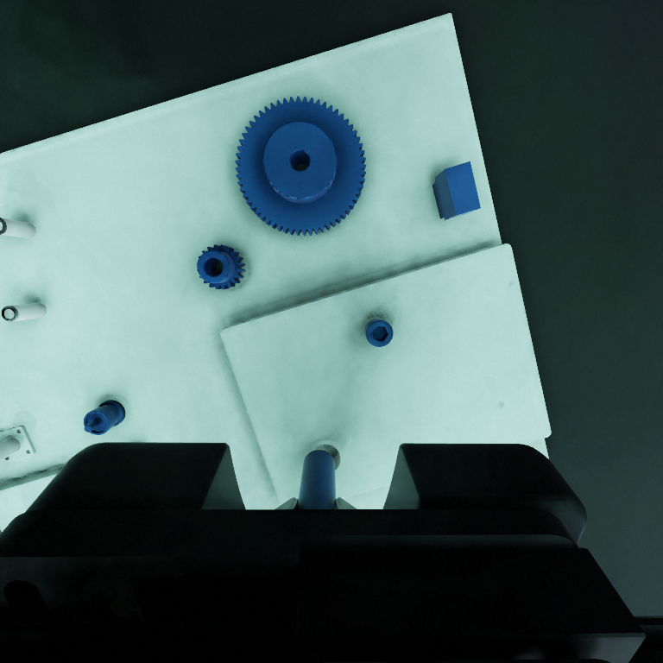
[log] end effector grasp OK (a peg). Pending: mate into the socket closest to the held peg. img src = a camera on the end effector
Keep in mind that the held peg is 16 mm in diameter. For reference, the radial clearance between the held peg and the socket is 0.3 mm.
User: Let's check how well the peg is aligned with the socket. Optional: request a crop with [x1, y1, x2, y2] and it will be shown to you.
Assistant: [260, 410, 390, 540]
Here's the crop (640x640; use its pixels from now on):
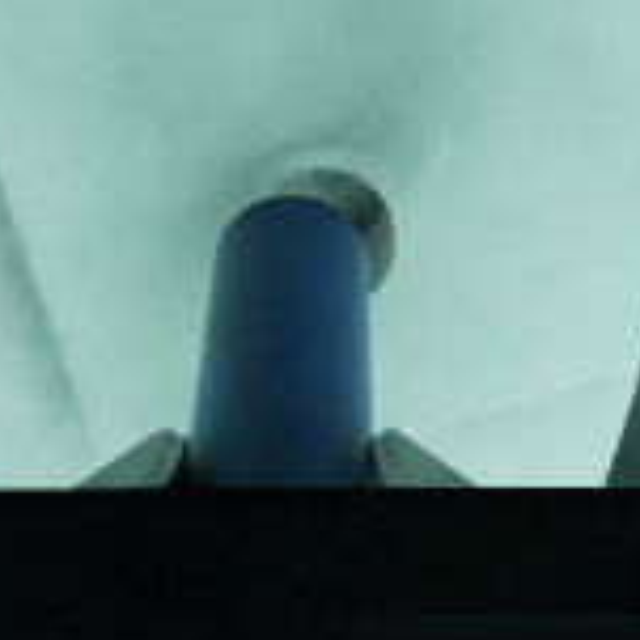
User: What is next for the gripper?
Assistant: Move the peg 2.8 mm right and 2.1 mm farther from the camera. Then slide it straight in.
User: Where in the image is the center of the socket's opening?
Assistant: [317, 242]
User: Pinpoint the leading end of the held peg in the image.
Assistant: [291, 266]
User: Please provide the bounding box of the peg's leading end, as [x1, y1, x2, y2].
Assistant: [213, 193, 368, 338]
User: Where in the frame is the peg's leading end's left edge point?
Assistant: [213, 267]
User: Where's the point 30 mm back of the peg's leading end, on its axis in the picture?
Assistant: [281, 441]
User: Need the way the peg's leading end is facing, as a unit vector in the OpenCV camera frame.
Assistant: [-0.01, -0.15, 0.99]
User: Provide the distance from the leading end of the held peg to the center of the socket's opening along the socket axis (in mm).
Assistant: 9.0 mm
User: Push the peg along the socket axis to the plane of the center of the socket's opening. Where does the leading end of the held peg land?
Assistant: [291, 224]
